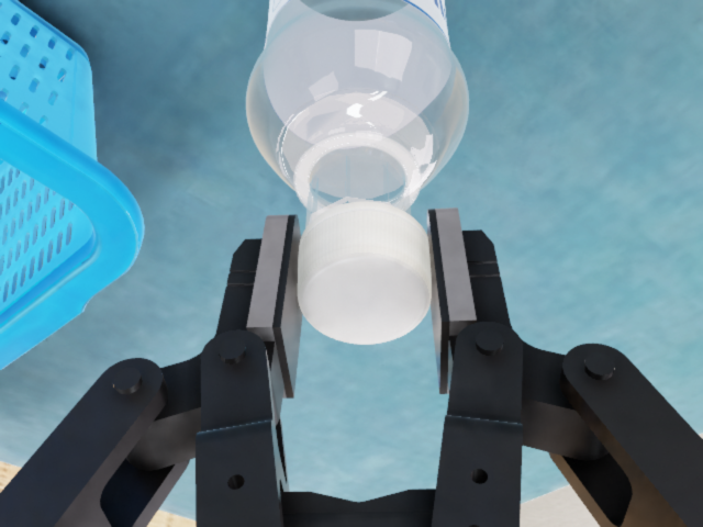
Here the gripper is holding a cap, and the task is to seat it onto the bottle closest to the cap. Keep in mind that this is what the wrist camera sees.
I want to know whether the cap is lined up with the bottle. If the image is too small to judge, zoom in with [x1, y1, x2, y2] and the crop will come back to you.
[270, 180, 470, 380]
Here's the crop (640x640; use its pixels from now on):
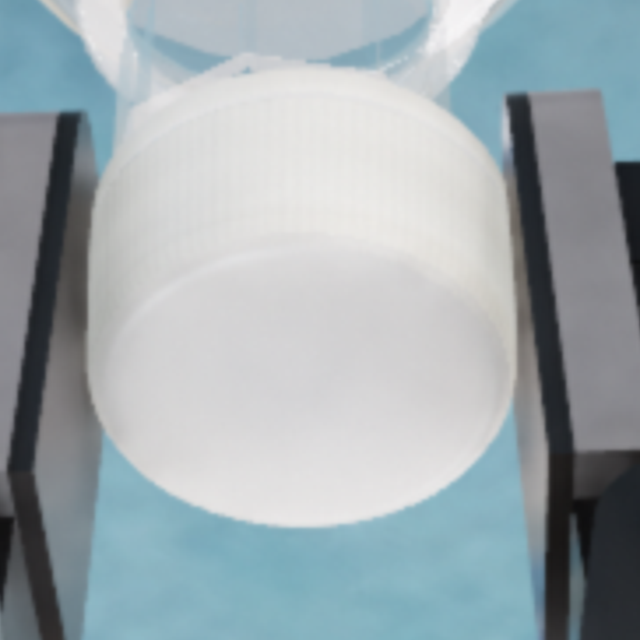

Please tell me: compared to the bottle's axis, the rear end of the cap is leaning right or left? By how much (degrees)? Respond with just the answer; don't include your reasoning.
1 degree left

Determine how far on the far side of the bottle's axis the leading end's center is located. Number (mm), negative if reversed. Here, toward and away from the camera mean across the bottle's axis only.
3

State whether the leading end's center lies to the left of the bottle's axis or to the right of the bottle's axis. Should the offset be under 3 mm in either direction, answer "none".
none

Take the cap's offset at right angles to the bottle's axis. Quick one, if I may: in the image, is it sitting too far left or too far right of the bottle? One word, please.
right

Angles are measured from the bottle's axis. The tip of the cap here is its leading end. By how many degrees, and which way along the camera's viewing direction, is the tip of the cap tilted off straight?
7° away from the camera

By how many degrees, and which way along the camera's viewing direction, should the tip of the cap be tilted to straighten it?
7° toward the camera

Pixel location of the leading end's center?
(302, 230)

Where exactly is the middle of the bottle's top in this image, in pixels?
(280, 175)

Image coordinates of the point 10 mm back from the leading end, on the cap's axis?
(301, 325)

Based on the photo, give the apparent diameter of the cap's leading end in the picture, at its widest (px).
421

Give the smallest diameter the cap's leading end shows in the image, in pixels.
314

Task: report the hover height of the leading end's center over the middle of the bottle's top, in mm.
3

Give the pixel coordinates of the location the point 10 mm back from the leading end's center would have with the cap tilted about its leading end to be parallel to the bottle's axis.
(303, 337)

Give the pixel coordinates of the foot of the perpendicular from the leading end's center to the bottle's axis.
(280, 207)

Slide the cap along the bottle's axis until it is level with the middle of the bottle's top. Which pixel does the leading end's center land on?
(301, 198)

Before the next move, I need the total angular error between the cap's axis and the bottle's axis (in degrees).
7
